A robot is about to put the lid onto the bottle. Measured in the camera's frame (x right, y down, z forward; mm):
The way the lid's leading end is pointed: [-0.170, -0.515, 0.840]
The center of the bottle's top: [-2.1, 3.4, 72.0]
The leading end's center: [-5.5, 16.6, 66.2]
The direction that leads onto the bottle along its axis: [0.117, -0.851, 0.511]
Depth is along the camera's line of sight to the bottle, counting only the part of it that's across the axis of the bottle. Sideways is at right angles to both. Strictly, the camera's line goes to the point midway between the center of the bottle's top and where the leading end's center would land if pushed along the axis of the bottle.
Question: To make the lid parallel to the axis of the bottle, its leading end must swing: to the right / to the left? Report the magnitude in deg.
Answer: right, 13°
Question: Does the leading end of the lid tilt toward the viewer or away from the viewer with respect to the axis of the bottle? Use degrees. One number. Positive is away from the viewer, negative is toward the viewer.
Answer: +30
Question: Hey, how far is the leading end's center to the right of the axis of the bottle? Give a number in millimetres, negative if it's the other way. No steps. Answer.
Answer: -1.5
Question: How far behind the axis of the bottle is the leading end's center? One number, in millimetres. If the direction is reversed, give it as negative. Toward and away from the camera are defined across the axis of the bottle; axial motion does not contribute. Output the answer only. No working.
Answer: +2.0
